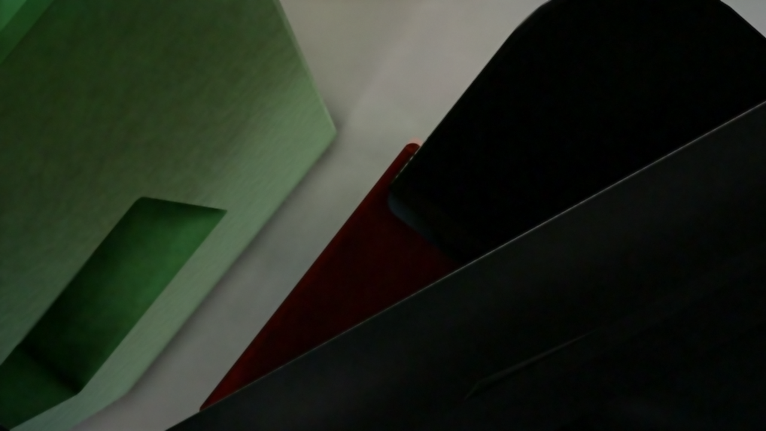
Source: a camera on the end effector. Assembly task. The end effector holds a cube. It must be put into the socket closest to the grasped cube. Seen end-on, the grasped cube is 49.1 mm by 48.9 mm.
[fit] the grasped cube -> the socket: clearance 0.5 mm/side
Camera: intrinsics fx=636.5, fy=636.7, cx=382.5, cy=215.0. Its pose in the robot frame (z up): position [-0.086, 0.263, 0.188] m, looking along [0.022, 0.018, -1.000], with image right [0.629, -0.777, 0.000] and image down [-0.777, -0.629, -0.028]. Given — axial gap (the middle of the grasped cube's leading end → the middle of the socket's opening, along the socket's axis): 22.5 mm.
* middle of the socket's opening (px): x=102, y=316
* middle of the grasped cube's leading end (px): x=324, y=249
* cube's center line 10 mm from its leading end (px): x=369, y=284
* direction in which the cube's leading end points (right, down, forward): [-0.79, -0.62, -0.04]
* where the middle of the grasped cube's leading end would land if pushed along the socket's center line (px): x=222, y=166
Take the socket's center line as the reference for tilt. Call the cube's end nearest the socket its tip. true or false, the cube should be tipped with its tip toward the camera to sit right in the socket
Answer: false
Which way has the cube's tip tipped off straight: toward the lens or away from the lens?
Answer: Toward the lens, by 3°.
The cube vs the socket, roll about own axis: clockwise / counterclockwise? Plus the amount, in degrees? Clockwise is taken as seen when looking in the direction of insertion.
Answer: counterclockwise, 10°
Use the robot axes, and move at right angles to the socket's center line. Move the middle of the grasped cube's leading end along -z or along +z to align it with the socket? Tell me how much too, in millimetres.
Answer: -z, 1.1 mm
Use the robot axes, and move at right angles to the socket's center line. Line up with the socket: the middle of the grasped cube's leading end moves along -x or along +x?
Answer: -x
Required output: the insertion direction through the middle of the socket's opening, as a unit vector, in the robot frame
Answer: [0.00, 1.00, 0.00]
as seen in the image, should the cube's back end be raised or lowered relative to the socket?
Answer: it should be lowered.
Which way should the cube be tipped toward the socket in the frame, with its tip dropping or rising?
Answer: rising
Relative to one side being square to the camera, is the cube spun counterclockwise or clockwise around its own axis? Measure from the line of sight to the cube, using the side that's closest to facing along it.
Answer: counterclockwise
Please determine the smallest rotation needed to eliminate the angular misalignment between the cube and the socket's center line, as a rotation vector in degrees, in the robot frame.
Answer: [-3, 0, -1]
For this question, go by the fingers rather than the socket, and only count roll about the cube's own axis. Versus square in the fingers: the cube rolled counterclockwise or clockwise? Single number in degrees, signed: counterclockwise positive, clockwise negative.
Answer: -6
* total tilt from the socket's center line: 3°
